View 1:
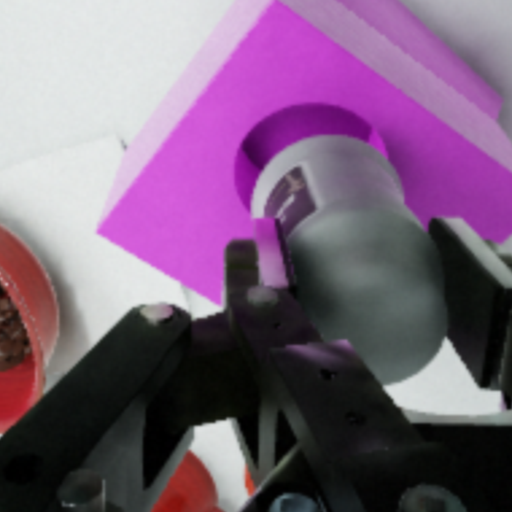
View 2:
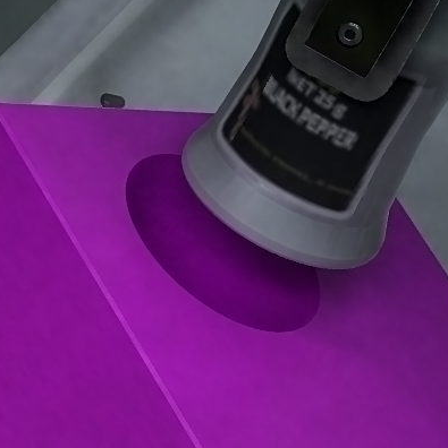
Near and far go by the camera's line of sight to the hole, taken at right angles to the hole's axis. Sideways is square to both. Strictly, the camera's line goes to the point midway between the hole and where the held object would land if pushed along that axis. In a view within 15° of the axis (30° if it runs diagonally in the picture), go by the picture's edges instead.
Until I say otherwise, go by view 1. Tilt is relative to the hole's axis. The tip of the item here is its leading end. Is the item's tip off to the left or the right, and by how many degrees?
The left, 5°
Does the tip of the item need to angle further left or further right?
Further right
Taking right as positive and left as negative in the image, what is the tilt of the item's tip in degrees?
-5°
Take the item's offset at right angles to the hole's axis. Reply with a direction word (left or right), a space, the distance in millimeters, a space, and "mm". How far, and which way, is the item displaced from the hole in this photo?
right 3.4 mm
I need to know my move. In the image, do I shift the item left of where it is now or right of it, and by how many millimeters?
Left of it, 3.4 mm
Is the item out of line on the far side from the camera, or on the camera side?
On the far side from the camera, 4.3 mm.
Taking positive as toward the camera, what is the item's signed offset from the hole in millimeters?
-4.3 mm
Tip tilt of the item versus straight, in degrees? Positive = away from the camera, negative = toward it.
+10°
